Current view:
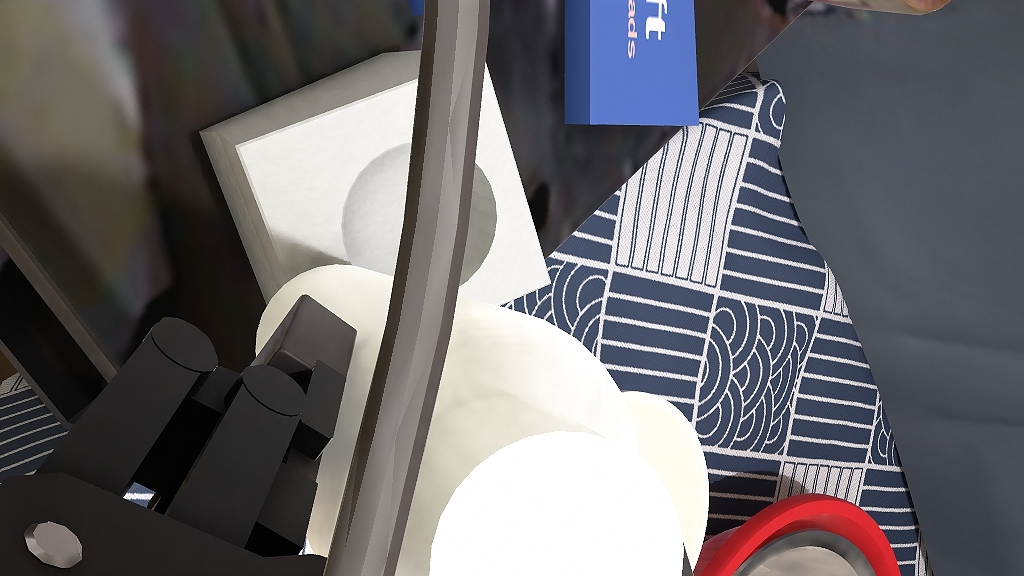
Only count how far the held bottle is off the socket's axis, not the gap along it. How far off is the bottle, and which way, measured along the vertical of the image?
28.7 mm toward the bottom

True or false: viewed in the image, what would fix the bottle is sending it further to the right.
True

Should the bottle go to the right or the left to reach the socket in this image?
The right

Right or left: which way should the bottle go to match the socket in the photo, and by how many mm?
Right, 25.6 mm

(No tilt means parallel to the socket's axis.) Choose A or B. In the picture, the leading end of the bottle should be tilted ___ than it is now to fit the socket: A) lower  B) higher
B

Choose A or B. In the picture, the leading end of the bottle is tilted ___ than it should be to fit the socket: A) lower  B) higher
A

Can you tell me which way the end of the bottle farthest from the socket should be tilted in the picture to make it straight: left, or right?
Right
